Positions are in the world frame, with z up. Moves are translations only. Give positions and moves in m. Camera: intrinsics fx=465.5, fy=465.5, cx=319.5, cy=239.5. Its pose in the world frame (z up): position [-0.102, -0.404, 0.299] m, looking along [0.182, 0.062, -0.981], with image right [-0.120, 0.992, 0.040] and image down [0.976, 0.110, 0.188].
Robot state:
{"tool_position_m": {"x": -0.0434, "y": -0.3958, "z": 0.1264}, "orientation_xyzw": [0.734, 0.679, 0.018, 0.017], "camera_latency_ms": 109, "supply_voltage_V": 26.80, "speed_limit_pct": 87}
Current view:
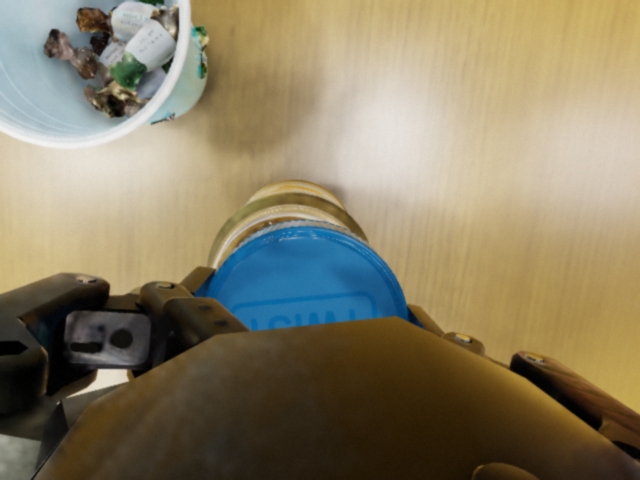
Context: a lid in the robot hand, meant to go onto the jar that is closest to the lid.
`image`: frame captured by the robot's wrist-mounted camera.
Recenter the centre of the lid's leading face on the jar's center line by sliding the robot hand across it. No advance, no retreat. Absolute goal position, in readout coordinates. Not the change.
{"x": -0.0486, "y": -0.4018, "z": 0.1264}
